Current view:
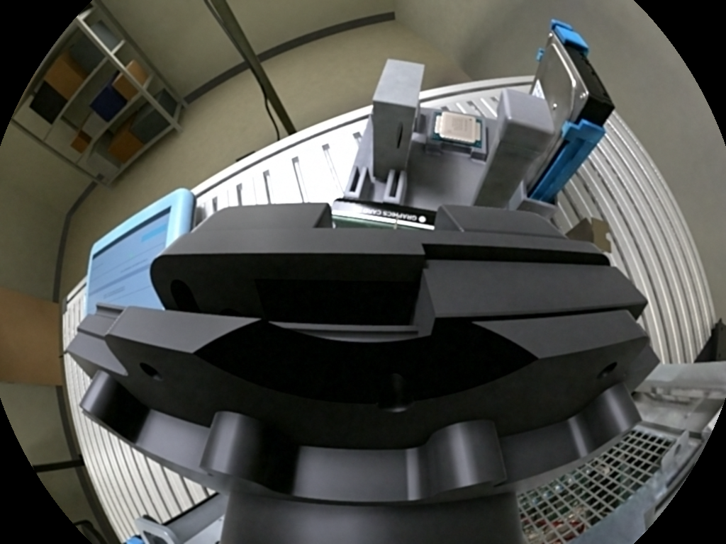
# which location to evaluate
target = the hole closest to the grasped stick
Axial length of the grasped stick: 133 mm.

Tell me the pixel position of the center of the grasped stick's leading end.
[395, 227]

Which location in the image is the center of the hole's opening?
[399, 135]

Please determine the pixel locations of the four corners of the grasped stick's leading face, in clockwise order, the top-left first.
[396, 216], [398, 216], [394, 236], [392, 236]

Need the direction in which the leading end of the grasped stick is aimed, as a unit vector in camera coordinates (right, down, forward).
[0.23, -0.95, 0.22]

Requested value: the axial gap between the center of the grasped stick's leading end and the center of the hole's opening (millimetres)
81.9 mm

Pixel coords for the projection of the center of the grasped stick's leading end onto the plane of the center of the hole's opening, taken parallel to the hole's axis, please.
[414, 132]

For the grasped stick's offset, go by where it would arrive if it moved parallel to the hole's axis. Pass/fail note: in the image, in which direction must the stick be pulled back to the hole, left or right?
Left

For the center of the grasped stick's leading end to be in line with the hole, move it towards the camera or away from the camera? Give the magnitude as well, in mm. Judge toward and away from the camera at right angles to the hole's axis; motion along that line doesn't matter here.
Away, 7.7 mm

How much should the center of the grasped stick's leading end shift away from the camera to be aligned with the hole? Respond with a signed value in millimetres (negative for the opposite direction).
7.7

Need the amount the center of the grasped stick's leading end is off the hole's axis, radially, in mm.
13.5 mm
